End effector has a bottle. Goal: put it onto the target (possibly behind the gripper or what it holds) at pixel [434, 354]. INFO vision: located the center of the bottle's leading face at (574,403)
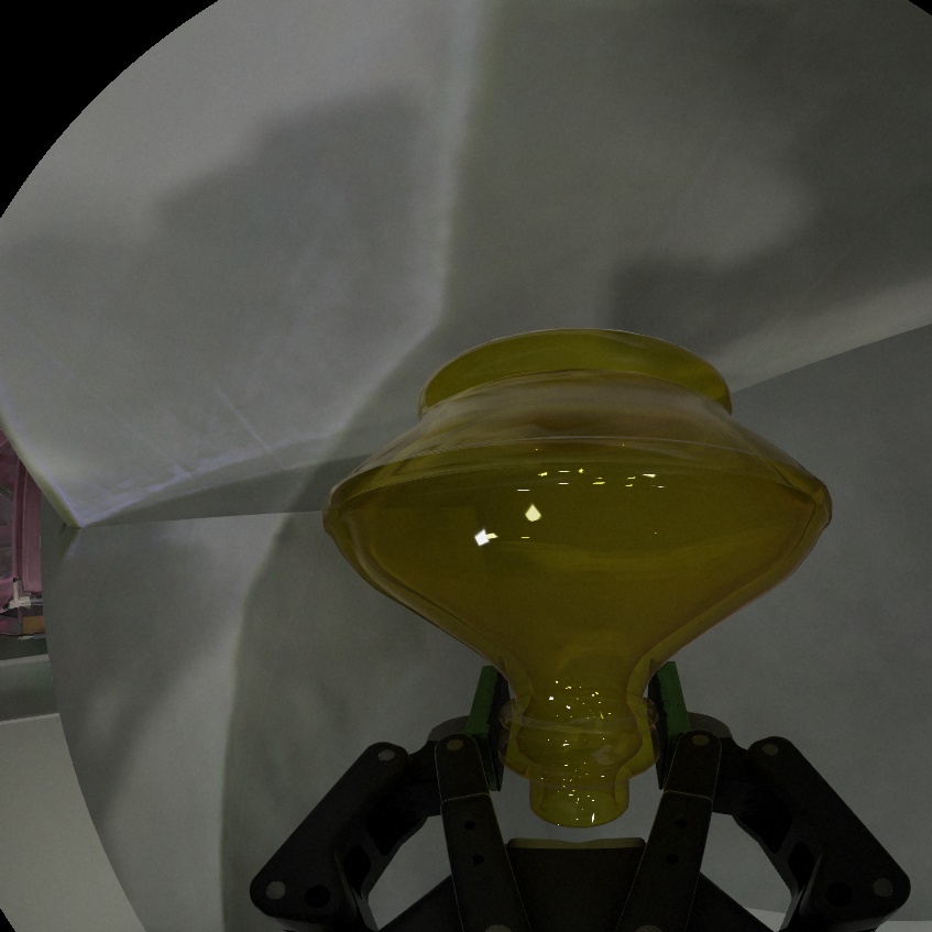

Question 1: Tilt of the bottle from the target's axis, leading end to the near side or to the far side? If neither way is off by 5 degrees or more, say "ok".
ok
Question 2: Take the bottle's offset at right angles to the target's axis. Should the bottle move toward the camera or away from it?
toward
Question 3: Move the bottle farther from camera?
No
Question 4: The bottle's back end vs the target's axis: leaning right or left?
Left
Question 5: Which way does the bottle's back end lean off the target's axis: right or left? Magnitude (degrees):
Left, 11 degrees
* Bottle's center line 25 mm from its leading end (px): (576,478)
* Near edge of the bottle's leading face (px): (586,323)
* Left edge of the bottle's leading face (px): (426,408)
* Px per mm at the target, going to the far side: 1.7
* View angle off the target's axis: 58 degrees
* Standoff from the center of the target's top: 20.2 mm
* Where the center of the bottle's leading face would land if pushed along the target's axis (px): (561,351)
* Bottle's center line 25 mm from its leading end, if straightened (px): (592,476)
